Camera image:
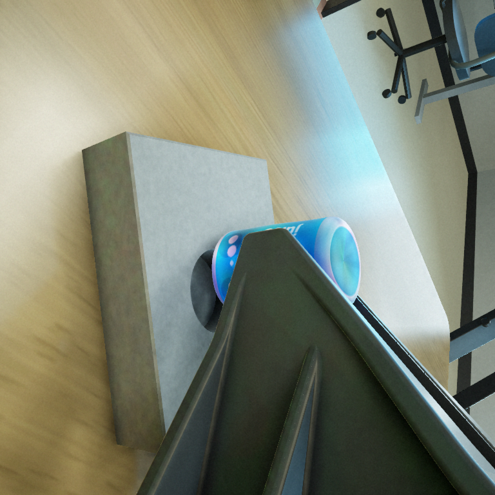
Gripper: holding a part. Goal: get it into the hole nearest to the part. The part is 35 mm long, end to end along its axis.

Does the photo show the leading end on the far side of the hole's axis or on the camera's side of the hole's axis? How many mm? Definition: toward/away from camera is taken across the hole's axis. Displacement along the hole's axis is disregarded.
2 mm to the far side
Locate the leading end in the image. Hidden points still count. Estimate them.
[231, 271]
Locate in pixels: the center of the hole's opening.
[218, 290]
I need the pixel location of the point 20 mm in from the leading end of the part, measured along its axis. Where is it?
[292, 266]
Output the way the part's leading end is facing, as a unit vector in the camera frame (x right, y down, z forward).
[-0.80, 0.10, 0.59]
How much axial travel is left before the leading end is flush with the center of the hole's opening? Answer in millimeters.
3 mm
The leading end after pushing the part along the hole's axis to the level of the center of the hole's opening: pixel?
[222, 272]
